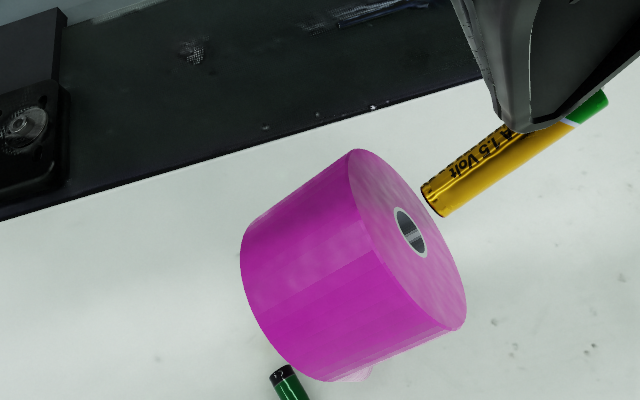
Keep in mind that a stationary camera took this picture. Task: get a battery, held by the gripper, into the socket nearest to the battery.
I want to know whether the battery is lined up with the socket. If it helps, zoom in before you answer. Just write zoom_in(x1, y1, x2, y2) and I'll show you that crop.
zoom_in(340, 70, 570, 300)
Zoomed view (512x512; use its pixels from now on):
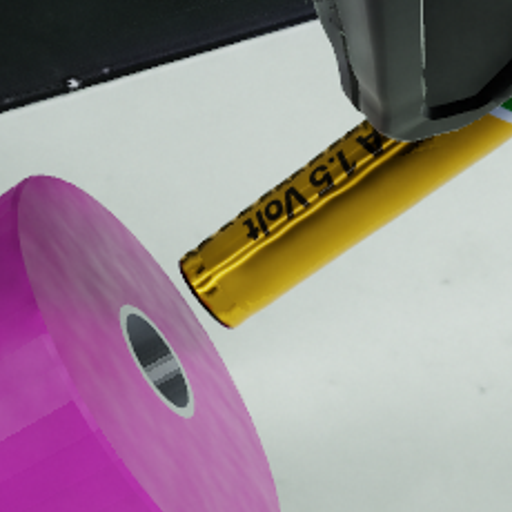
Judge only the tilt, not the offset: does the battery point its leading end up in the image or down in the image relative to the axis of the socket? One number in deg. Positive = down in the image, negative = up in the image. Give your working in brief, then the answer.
Leading end at (204, 295)
20 mm back along its center line: (357, 185)
If it were straight, that would be at (367, 199)
The difference has a component of 16.9 px up in the image
At about 9.56 px/mm, that's 16.9 / 9.56 = 1.8 mm
Its rear end leans asin(1.8 / 20) = 5° that way, so its leading end points down in the image
Final answer: 5
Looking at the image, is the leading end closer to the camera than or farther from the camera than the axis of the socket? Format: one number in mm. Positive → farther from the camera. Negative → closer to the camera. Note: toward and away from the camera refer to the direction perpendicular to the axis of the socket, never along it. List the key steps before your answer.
Leading end at (204, 295), socket at (157, 359)
Gap along the axis ≈ 8.2 mm
Pushed straight in, it lands at (145, 329)
Its miss has a component of 5.1 px farther from the camera
Scale that way ≈ 2.6 px/mm
Offset = 5.1 / 2.6 = 2.0 mm
Final answer: 2.0
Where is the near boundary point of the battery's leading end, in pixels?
(194, 300)
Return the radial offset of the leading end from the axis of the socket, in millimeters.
4.2 mm
